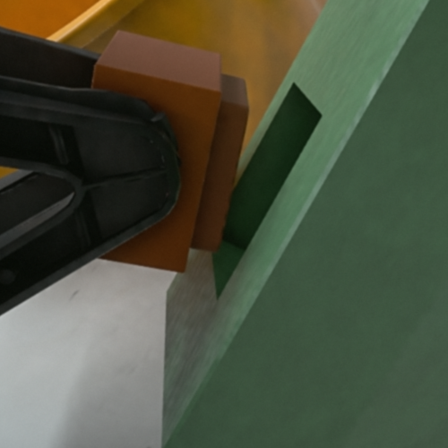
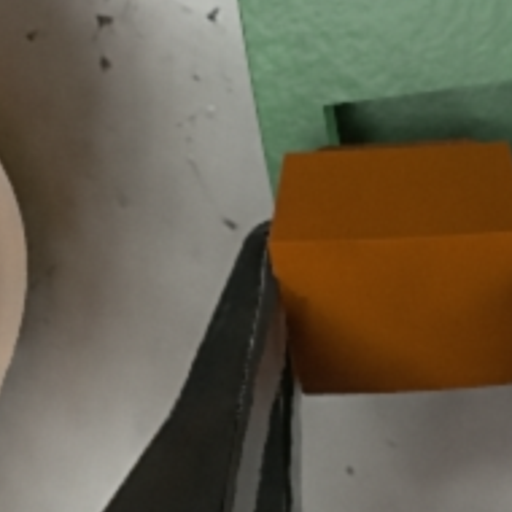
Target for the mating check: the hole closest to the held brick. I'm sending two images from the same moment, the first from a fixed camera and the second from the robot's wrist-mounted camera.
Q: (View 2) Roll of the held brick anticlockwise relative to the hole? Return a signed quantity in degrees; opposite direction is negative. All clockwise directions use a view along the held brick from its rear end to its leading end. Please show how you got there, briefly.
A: Across its leading end, its midline runs from [315, 213] to [484, 204]
Matched to the hole, that would run from [316, 218] to [484, 199]
So it's rolled about 5° clockwise
Answer: -5
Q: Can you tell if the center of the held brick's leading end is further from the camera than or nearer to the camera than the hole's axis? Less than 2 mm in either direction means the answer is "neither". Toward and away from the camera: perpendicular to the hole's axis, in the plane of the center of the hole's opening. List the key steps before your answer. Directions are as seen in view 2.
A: View 2: leading end at [400, 209], hole at [442, 190]
View 1: leading end at [232, 163], hole at [258, 182]
Let g be the gap along the axis, d the offset away from view 2's camera, and s the offset to the right in view 2
s ≈ -7.1 mm
In view 2 it looks 1.7 mm out along the axis: 0.38 g + 0.92 d + 0.07 s = 1.7
In view 1 it looks 5.7 mm out along the axis: 0.98 g + 0.04 d - 0.2 s = 5.7
Solving: g = 4.3 mm, d = 0.6 mm
Answer: neither
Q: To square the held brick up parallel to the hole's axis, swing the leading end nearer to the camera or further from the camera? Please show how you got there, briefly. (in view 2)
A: If it were straight, the held brick would be seen about 24° from end-on
It's seen about 40° from end-on
Its rear end leans 40 - 24 = 16° further from the camera, so its leading end points nearer to the camera
Answer: further
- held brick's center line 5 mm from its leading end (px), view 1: [204, 157]
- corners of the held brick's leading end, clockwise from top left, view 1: [245, 75], [250, 111], [217, 259], [217, 204]
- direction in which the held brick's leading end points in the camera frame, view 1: [0.96, 0.18, 0.23]
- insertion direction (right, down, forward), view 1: [0.84, 0.43, 0.33]
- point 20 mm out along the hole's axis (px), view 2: [453, 244]
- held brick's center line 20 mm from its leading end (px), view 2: [404, 302]
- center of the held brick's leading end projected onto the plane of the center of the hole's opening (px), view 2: [399, 199]
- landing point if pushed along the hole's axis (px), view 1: [253, 174]
